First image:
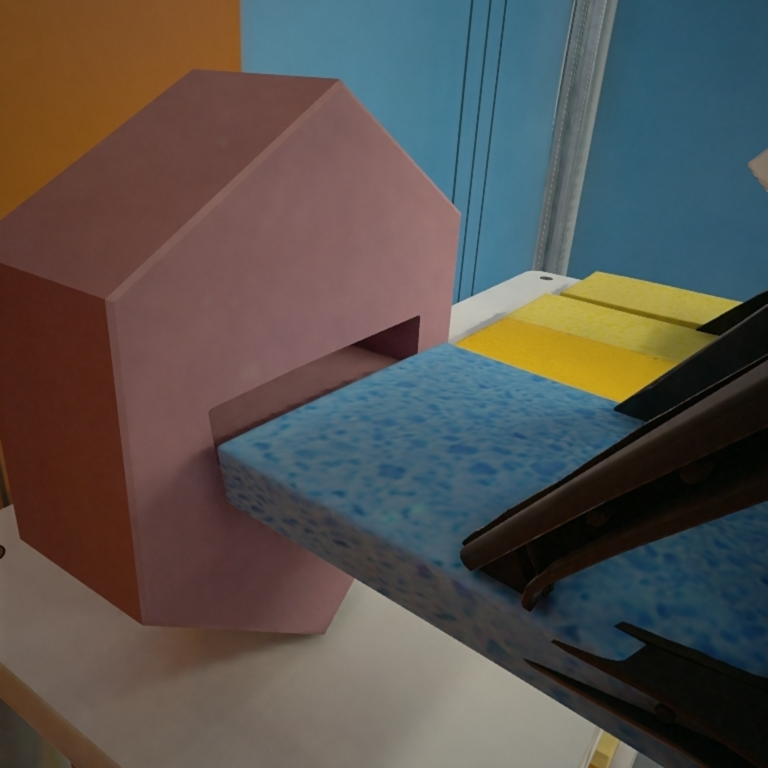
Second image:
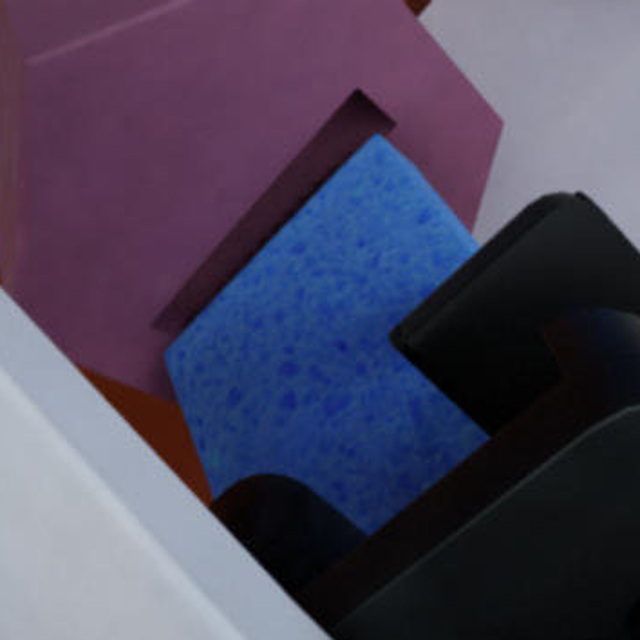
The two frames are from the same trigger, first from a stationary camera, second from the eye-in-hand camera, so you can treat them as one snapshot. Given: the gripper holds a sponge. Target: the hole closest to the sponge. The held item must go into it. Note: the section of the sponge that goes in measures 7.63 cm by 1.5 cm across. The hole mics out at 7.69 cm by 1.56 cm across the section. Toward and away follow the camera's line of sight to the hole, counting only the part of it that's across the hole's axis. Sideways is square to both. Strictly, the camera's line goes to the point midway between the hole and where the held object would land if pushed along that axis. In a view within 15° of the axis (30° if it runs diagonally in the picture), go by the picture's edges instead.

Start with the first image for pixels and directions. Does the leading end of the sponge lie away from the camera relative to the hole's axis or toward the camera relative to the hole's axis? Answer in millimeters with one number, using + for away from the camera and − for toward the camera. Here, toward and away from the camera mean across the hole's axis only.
-0.9
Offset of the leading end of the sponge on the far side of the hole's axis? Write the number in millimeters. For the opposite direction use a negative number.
-0.9
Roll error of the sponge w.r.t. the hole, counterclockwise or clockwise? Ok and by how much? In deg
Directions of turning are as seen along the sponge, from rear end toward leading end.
counterclockwise, 1 degree
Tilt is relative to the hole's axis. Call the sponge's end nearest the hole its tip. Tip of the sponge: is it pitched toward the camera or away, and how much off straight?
Away, 2°
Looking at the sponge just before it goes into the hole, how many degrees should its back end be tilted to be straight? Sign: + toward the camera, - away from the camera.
-2°
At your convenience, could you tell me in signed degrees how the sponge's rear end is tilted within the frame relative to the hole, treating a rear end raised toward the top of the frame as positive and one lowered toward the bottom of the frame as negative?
-3°
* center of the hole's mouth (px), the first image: [333, 382]
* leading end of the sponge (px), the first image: [345, 409]
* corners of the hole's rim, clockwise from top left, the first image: [210, 405], [421, 313], [416, 365], [214, 475]
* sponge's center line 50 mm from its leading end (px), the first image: [541, 497]
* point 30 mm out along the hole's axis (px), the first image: [442, 420]
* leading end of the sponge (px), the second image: [279, 260]
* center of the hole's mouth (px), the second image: [268, 228]
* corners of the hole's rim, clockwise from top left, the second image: [358, 85], [397, 124], [194, 346], [148, 324]
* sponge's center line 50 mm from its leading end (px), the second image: [358, 411]
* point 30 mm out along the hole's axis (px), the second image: [314, 301]
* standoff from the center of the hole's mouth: 6.6 mm
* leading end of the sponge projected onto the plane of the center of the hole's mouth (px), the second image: [270, 245]
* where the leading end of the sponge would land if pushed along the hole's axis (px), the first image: [323, 401]
